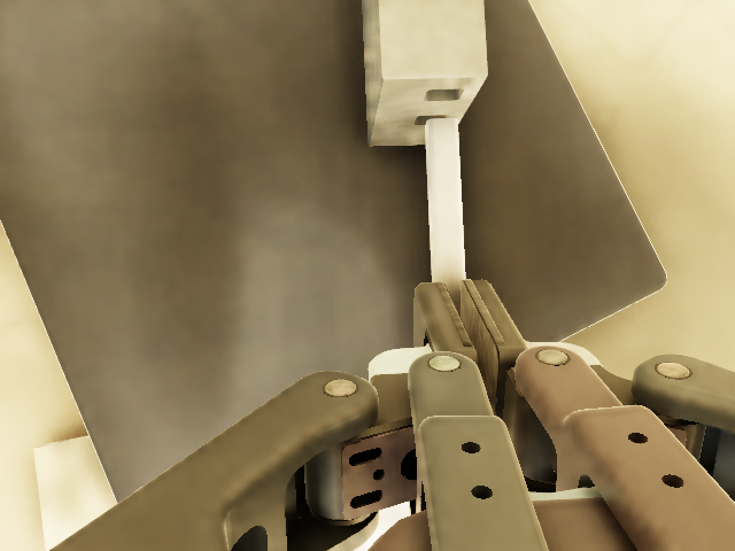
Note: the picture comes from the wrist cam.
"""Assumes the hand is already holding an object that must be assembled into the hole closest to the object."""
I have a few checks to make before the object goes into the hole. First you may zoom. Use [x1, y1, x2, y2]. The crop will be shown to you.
[350, 70, 530, 250]
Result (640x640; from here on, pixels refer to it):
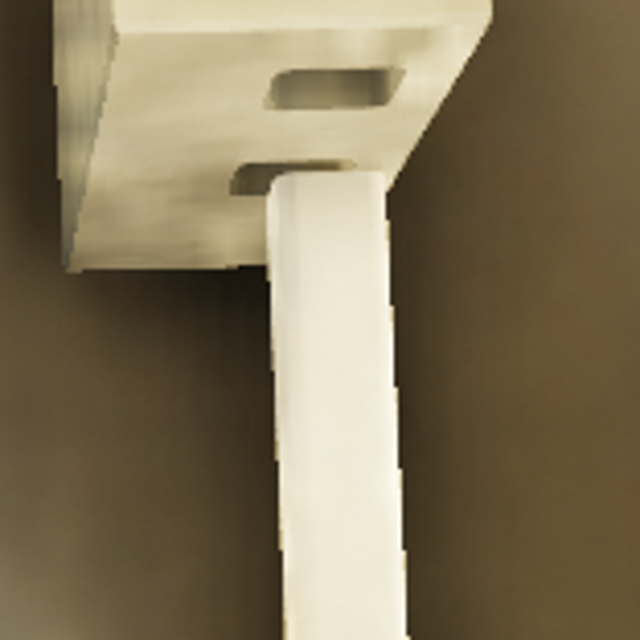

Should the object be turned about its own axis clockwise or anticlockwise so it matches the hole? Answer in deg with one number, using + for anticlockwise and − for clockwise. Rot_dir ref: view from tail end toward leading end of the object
0

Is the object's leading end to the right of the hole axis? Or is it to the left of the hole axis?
right

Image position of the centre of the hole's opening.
(290, 177)

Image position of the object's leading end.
(324, 187)

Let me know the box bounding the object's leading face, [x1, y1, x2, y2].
[264, 170, 386, 204]

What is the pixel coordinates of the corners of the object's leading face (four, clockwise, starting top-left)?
(277, 173), (386, 170), (369, 201), (264, 204)

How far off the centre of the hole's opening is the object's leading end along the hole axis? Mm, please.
0.8 mm

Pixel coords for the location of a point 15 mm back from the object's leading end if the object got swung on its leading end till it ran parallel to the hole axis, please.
(336, 413)

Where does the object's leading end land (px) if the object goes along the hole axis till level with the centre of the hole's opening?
(323, 176)

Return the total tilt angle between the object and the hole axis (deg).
0
